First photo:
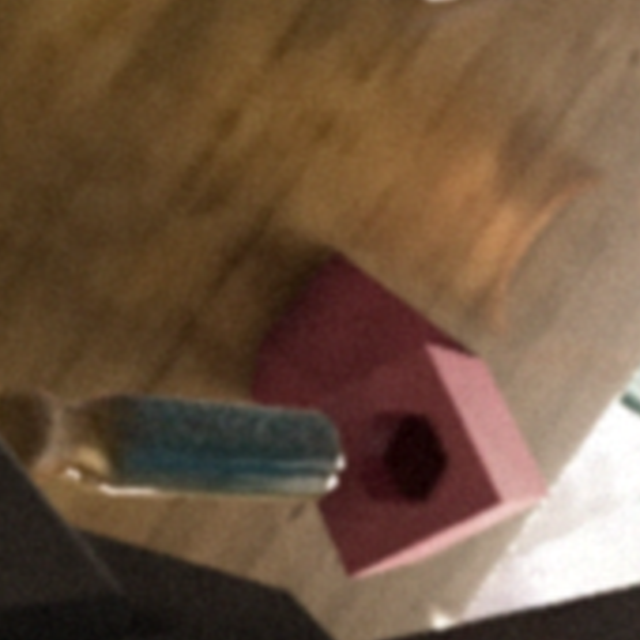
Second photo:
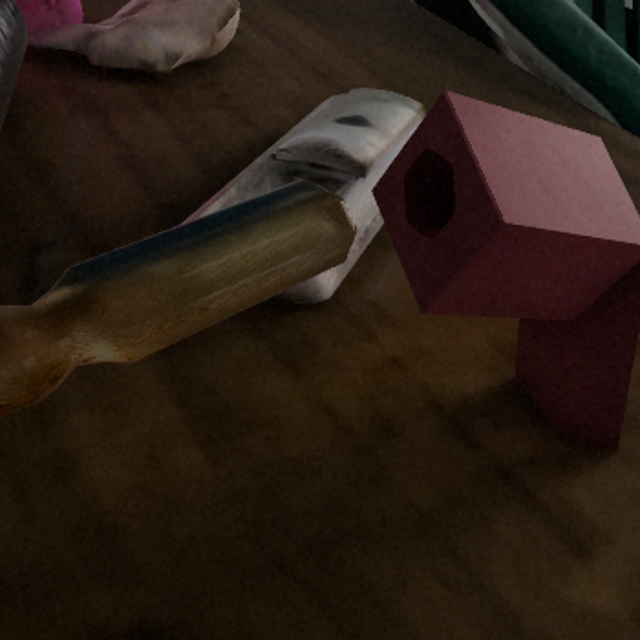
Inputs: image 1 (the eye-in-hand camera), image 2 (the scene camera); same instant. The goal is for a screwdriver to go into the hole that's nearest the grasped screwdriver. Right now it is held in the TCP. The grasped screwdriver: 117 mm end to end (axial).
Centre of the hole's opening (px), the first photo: [398, 457]
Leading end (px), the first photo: [322, 456]
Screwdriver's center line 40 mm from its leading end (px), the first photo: [87, 440]
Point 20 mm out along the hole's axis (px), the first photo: [357, 458]
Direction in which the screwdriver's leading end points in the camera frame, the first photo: [0.74, 0.18, 0.64]
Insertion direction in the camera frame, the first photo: [0.36, 0.18, 0.91]
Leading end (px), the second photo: [337, 215]
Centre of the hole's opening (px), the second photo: [428, 194]
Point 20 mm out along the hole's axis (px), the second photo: [321, 174]
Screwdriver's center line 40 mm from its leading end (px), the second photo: [85, 323]
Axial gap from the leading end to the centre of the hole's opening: 17.7 mm
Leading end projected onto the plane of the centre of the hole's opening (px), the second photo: [431, 228]
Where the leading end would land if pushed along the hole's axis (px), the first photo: [362, 456]
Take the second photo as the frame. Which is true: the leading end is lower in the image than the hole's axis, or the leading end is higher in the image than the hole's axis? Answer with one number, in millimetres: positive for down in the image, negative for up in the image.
+5.9
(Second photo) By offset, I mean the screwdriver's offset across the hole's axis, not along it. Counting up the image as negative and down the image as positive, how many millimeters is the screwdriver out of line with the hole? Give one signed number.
+5.9 mm
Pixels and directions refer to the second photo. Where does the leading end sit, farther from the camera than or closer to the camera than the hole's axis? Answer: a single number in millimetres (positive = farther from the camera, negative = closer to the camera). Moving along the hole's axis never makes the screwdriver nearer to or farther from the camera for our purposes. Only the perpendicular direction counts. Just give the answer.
-1.6
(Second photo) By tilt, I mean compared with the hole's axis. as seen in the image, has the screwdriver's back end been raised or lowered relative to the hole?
it's been lowered.
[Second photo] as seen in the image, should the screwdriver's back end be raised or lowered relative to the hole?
it should be raised.
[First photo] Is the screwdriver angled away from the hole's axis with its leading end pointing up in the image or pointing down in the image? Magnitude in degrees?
Down, 3°
